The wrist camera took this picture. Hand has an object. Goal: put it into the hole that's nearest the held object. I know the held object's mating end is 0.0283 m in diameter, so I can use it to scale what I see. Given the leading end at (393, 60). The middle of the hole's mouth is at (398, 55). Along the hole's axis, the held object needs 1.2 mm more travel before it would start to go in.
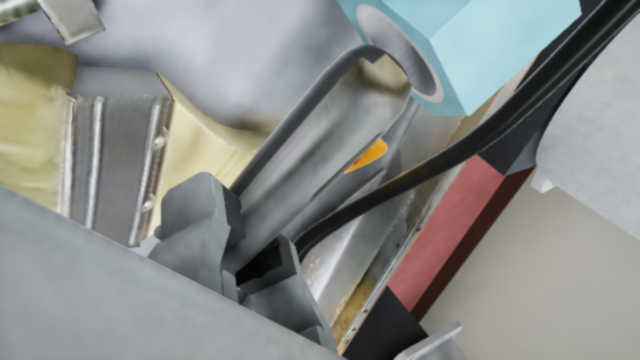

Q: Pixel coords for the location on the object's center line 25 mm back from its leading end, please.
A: (342, 115)
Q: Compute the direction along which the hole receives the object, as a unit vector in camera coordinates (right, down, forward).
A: [0.74, -0.67, -0.05]
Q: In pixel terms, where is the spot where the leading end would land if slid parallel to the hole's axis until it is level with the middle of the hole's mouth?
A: (396, 57)
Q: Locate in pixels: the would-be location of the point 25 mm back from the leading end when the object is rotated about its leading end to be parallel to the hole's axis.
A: (337, 112)
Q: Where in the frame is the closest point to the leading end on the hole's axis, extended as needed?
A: (395, 58)
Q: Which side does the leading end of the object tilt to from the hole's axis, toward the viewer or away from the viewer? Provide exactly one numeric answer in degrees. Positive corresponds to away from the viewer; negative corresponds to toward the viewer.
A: 4
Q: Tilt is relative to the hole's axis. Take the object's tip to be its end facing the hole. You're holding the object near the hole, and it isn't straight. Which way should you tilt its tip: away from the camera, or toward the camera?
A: toward
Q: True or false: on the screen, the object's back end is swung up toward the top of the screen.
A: False
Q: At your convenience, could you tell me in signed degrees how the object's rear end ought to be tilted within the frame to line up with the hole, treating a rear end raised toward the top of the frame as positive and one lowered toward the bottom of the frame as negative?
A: +4°
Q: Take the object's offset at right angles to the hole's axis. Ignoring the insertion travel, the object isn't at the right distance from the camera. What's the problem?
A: It's too far from the camera.
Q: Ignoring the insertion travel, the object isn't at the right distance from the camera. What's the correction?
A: Bring it closer to the camera.
